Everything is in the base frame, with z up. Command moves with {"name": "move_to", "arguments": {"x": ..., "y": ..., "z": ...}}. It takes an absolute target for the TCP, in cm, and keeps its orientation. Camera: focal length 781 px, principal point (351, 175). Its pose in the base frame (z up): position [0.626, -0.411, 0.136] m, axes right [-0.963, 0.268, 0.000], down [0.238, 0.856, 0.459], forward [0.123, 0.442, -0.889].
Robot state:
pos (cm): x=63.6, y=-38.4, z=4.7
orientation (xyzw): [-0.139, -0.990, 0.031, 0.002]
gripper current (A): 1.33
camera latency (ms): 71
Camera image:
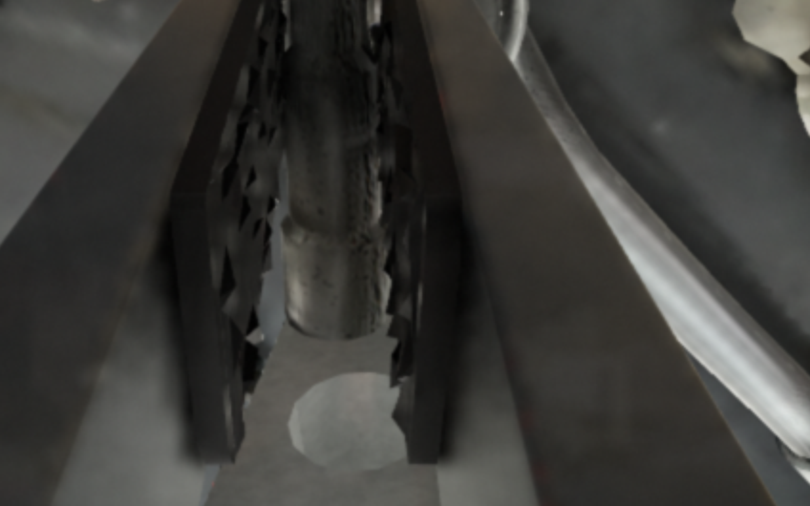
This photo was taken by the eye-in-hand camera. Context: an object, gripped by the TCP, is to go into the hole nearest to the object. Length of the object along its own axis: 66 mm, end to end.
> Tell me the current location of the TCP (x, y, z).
x=63.6, y=-38.4, z=4.7
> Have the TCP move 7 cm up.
{"name": "move_to", "arguments": {"x": 63.6, "y": -38.4, "z": 11.7}}
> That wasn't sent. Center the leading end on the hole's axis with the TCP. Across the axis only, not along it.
{"name": "move_to", "arguments": {"x": 63.4, "y": -38.4, "z": 5.2}}
